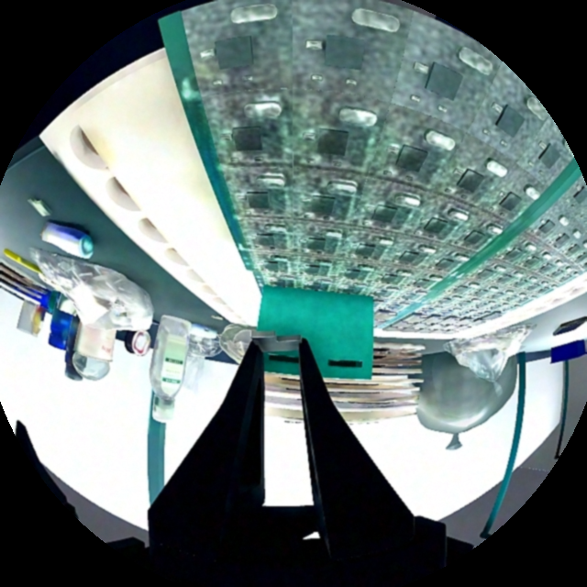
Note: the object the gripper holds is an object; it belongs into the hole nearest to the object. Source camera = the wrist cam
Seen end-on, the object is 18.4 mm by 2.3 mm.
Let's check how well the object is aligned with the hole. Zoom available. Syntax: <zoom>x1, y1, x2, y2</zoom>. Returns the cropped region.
<zoom>220, 300, 320, 400</zoom>
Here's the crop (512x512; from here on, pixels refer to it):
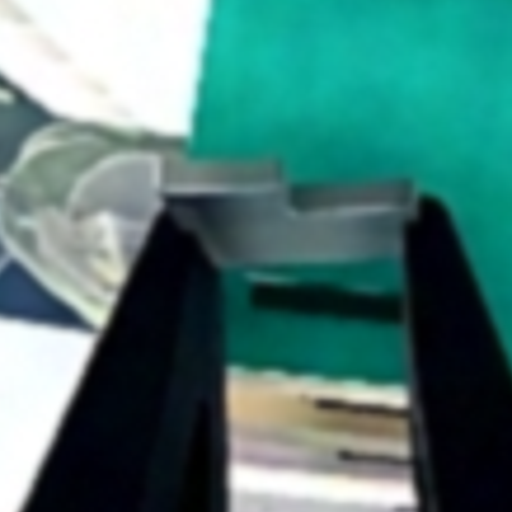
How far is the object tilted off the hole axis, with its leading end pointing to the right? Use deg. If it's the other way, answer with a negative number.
2
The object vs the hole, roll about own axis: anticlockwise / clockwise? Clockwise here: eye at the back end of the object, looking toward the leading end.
anticlockwise
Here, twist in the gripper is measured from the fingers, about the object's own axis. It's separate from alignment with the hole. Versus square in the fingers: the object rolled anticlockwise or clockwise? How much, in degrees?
1° anticlockwise
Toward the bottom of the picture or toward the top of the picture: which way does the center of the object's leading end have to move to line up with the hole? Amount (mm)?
3.2 mm down
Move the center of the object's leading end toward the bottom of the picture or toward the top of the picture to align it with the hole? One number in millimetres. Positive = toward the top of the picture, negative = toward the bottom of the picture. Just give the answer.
-3.2
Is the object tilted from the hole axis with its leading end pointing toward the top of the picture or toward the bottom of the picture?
down
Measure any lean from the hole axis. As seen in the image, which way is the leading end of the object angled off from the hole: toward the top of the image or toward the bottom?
bottom
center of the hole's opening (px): (331, 300)
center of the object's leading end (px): (308, 251)
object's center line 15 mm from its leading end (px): (292, 196)
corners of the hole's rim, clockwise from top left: (241, 272), (426, 293), (422, 326), (237, 305)
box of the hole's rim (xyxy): [237, 272, 426, 326]
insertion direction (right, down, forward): [-0.01, 0.34, 0.94]
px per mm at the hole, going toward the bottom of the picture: 9.3
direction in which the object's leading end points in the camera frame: [0.02, 0.51, 0.86]
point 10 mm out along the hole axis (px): (329, 295)
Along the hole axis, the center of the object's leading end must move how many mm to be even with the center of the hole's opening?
Can't tell exactly when looking along the axis: probably 12 to 25 mm. A look from the side would help.
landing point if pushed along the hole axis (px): (317, 270)
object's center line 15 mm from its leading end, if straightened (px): (298, 232)
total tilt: 11°
